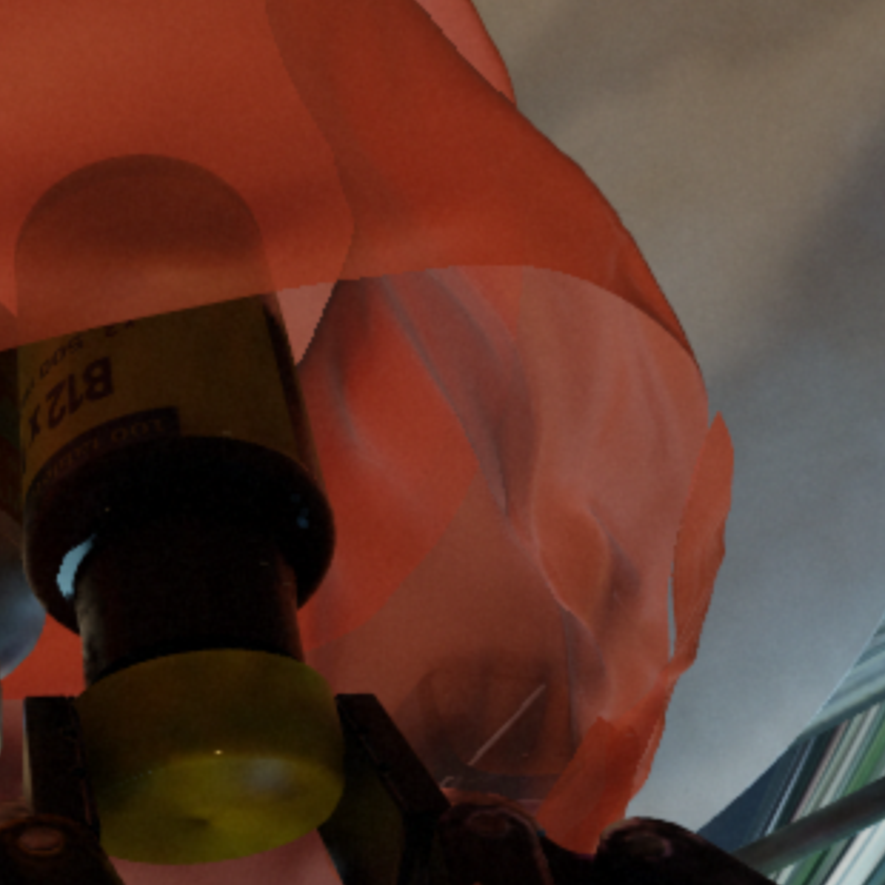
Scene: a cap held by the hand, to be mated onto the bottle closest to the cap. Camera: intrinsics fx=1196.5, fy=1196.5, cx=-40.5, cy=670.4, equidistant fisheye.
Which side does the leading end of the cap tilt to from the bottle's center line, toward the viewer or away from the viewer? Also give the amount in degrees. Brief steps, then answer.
If it were straight, the cap would be seen about 60° from end-on
It's seen about 63° from end-on
Its rear end leans 63 - 60 = 3° away from the viewer, so its leading end points toward the viewer
Answer: toward, 3°
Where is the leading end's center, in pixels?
(197, 722)
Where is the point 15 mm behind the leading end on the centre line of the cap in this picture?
(209, 819)
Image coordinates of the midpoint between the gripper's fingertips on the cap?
(195, 754)
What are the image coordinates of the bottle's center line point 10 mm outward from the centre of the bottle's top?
(203, 759)
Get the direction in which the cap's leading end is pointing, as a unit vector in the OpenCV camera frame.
[-0.02, -0.86, 0.51]
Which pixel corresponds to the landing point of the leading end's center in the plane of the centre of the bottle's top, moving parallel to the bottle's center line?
(194, 698)
